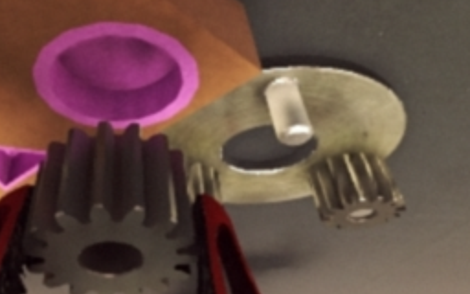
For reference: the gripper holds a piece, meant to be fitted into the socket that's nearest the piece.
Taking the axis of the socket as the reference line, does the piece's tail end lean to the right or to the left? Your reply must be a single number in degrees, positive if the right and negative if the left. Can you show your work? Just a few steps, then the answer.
Leading end at [113, 172]
20 mm back along its center line: [111, 238]
If it were straight, that would be at [110, 245]
The difference has a component of 0.6 px to the right
At about 3.99 px/mm, that's 0.6 / 3.99 = 0.2 mm
Its tail end leans asin(0.2 / 20) = 1° that way, so its leading end points to the left
Answer: +1
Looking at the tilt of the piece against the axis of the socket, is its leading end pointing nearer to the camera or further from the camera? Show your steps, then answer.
Leading end at [113, 172]
20 mm back along its center line: [111, 238]
If it were straight, that would be at [110, 245]
The difference has a component of 5.6 px nearer to the camera
At about 1.43 px/mm, that's 5.6 / 1.43 = 3.9 mm
Its tail end leans asin(3.9 / 20) = 11° that way, so its leading end points further from the camera
Answer: Further
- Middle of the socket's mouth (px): [116, 83]
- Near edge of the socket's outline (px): [117, 35]
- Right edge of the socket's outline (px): [182, 85]
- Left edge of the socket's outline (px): [48, 80]
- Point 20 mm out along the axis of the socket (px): [113, 133]
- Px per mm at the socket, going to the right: 2.9
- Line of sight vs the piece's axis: 51°
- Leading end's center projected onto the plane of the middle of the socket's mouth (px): [117, 82]
